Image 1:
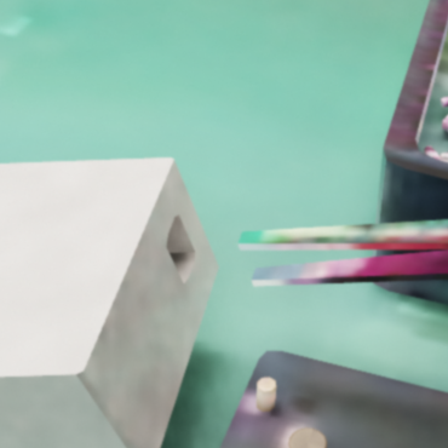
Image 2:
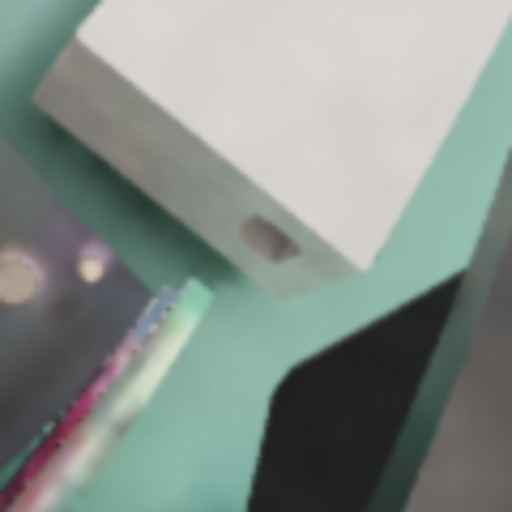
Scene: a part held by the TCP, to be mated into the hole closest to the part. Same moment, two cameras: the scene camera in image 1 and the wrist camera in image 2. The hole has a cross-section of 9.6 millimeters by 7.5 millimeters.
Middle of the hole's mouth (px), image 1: (181, 249)
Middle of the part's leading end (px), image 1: (247, 259)
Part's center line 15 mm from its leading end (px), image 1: (343, 254)
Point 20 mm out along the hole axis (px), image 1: (305, 245)
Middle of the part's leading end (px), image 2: (189, 290)
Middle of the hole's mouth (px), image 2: (266, 240)
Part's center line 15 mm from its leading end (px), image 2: (118, 391)
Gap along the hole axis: 12.1 mm
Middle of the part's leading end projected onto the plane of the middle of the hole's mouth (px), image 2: (242, 212)
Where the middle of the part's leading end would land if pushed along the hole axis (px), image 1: (169, 262)
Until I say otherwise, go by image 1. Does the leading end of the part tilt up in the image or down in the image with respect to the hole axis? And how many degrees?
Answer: Down, 1.2°
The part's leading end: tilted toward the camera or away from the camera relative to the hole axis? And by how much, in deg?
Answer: Away, 0.6°
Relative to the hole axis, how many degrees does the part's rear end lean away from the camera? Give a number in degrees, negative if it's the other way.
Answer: -0.6
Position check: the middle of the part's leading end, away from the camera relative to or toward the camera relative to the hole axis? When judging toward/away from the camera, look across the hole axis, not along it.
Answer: Toward
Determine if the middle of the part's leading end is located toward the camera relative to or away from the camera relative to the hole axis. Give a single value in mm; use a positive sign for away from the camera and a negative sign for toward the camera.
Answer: -4.9
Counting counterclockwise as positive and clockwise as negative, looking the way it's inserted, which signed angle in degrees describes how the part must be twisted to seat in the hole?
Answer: 6.3°
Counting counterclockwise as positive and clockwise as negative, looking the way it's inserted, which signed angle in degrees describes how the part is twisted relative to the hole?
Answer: -6.3°
